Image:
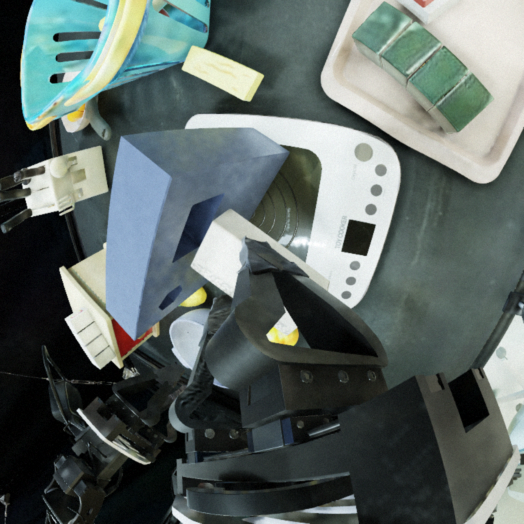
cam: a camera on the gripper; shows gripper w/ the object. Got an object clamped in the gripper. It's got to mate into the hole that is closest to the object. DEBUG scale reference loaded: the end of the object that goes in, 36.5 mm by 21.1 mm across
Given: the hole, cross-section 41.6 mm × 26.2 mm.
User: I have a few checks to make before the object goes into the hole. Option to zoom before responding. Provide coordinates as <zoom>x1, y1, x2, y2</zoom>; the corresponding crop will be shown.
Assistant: <zoom>150, 150, 290, 290</zoom>
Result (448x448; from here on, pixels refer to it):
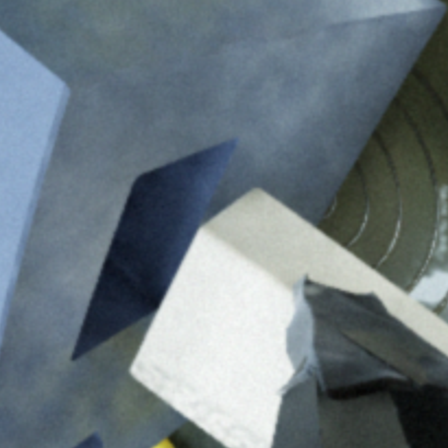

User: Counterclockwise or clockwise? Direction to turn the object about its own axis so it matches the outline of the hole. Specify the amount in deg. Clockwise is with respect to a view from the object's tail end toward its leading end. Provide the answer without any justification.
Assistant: counterclockwise, 2 deg

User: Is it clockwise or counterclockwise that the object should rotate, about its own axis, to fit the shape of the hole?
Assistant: counterclockwise

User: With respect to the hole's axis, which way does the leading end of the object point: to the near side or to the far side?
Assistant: near side

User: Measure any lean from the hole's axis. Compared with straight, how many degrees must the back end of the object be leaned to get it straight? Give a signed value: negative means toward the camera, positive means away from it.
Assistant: -7°

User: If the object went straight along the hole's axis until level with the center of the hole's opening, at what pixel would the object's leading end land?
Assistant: (168, 262)

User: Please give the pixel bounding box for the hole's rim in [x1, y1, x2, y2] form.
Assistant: [69, 135, 241, 363]

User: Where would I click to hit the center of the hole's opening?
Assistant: (151, 251)

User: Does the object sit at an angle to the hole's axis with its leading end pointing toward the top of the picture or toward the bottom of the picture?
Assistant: down

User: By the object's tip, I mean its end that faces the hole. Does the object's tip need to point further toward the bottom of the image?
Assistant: No

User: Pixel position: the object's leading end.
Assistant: (189, 280)

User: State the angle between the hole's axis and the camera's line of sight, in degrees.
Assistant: 68 deg

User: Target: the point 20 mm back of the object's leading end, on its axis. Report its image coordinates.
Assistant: (278, 345)

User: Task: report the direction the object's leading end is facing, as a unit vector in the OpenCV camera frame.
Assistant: [-0.81, -0.59, -0.02]

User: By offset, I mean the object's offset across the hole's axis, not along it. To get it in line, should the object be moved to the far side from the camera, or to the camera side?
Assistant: To the camera side, 10.2 mm.

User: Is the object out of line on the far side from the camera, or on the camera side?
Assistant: On the far side from the camera, 10.2 mm.

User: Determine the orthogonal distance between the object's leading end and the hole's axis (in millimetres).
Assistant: 10.2 mm
